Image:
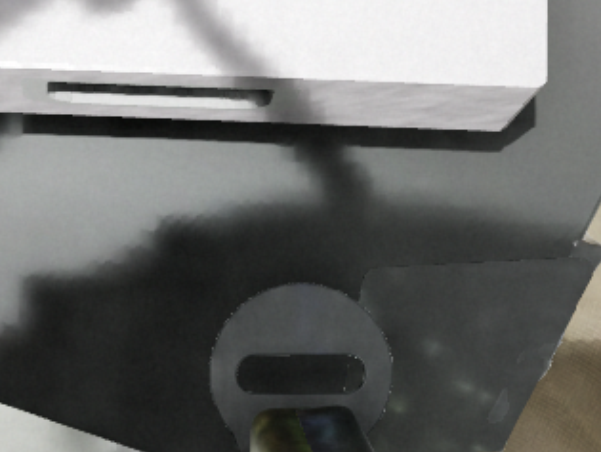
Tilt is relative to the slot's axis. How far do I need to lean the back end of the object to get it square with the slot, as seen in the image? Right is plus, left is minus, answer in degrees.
-2°
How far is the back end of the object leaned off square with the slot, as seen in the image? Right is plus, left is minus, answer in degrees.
2°
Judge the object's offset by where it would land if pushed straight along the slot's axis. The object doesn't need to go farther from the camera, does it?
No, it doesn't.
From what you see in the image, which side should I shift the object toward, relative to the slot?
The left
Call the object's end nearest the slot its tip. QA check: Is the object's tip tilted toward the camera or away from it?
The tip is tilted 8° toward the camera.
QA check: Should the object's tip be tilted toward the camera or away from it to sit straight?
The tip should be tilted 8° away from the camera.
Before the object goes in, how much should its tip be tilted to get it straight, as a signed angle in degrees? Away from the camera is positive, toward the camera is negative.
+8°
